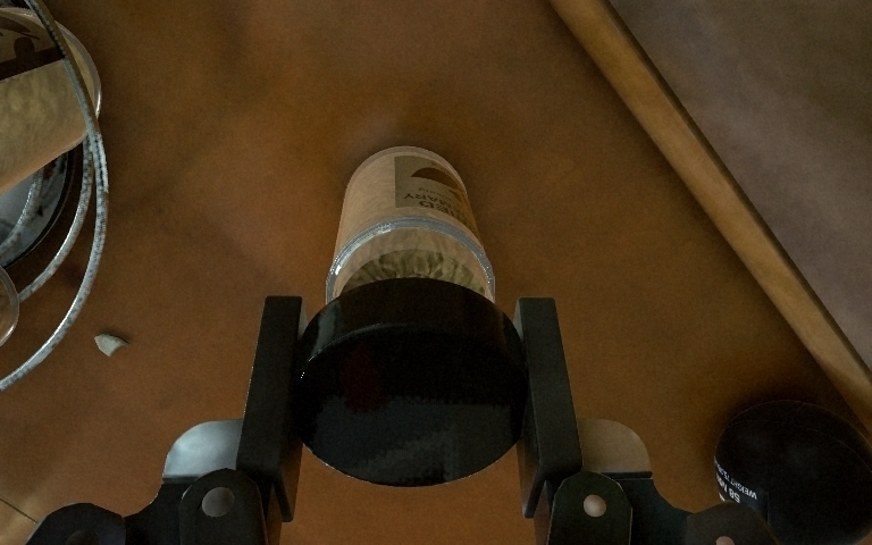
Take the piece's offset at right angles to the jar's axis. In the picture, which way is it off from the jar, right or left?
left
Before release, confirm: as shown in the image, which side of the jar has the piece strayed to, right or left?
Left
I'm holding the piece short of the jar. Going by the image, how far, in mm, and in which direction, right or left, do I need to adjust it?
1 mm, right
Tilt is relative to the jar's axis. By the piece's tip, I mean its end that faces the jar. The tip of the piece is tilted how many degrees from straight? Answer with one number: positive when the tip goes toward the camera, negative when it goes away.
+13°
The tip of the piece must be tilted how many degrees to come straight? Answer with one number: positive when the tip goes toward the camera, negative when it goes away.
-13°
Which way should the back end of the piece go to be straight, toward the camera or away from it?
Toward the camera, by 13°.
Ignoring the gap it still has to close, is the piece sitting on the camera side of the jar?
Yes
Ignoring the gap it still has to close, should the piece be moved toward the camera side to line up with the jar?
No
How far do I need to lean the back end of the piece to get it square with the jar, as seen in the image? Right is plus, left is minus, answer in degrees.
2°
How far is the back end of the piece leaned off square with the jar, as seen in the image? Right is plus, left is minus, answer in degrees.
-2°
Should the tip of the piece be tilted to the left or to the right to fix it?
The tip should be tilted to the left.
